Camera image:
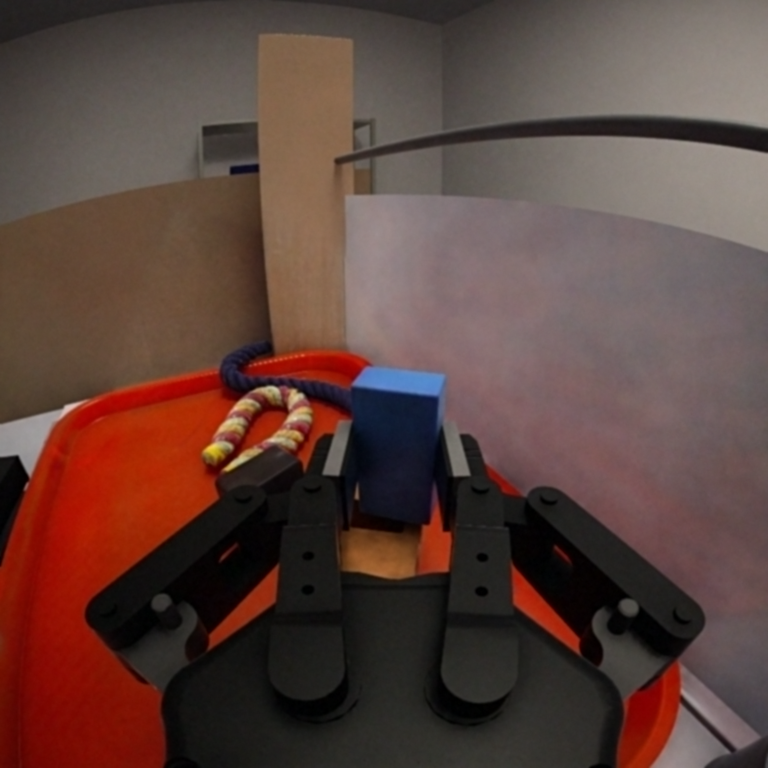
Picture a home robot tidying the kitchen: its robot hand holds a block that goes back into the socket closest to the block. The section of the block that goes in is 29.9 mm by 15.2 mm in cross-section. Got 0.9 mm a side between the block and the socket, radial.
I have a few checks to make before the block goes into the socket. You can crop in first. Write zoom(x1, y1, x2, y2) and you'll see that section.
zoom(250, 330, 530, 610)
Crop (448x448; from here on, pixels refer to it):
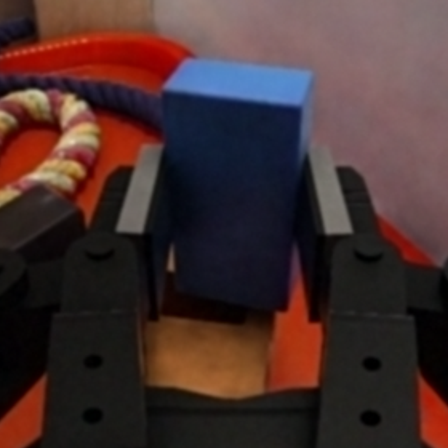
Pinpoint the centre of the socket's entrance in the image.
x=190, y=295
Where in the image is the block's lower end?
x=238, y=284
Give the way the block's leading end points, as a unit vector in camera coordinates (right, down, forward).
[0.03, 0.88, 0.47]
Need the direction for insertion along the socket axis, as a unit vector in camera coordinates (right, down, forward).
[0.00, 0.89, 0.46]
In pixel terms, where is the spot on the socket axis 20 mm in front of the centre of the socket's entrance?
x=188, y=239
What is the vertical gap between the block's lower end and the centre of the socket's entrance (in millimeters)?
4.9 mm
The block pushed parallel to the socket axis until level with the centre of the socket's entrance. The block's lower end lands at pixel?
x=238, y=297
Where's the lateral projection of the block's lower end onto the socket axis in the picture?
x=190, y=282
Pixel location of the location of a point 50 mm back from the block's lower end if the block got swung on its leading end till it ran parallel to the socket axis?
x=242, y=118
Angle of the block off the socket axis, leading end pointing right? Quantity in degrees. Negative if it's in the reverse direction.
+1
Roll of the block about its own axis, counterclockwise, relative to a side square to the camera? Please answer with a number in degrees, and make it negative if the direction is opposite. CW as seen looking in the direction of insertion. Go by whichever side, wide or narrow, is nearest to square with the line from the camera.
-16
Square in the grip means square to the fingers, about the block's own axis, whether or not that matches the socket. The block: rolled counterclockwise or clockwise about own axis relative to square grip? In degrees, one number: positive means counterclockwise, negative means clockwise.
-15
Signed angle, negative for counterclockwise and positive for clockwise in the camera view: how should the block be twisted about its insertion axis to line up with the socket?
-8°
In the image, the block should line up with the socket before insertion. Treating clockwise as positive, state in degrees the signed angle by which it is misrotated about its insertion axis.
+8°
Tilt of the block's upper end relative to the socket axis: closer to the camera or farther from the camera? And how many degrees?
closer, 1 degree
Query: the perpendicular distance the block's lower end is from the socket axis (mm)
12.6 mm
